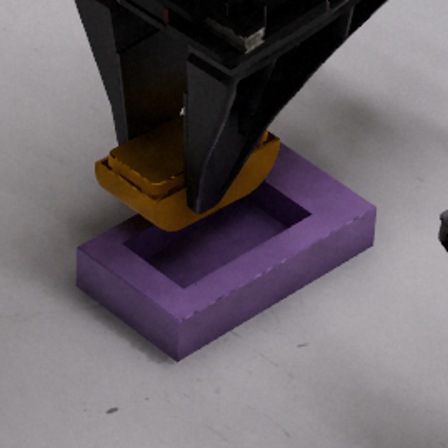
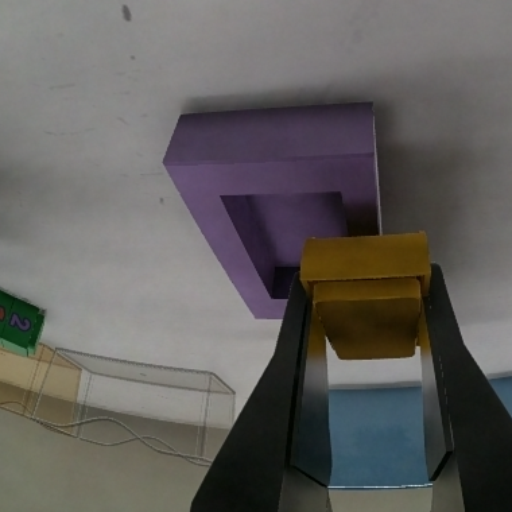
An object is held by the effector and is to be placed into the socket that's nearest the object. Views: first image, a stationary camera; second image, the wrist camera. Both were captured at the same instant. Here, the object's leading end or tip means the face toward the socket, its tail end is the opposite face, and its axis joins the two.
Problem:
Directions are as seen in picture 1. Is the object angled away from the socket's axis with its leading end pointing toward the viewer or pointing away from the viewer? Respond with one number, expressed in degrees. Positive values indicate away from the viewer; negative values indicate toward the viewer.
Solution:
-2.4
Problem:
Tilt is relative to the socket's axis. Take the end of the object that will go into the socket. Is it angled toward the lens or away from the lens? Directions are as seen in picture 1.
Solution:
Toward the lens
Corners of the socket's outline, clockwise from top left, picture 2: (219, 195), (341, 191), (359, 298), (271, 298)
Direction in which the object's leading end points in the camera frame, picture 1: [-0.09, 0.79, 0.61]
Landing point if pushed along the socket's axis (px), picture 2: (370, 260)
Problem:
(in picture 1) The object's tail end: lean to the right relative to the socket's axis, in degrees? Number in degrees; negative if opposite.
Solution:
1.7
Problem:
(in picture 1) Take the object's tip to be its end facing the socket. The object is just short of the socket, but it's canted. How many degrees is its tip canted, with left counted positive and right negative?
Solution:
+1.7°
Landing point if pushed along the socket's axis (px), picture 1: (185, 194)
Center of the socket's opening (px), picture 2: (299, 256)
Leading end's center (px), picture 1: (185, 191)
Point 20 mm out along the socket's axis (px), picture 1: (219, 186)
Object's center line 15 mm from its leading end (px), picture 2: (371, 307)
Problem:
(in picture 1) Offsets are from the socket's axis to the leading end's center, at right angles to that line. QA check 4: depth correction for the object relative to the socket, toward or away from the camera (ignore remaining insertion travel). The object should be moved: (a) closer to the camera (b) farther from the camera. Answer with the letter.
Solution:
a
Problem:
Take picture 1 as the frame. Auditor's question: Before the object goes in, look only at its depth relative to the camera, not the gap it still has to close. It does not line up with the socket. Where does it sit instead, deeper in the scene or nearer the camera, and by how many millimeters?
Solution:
Deeper in the scene, 19.0 mm
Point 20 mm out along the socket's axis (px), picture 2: (294, 313)
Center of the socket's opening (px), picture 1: (217, 228)
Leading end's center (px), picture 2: (370, 264)
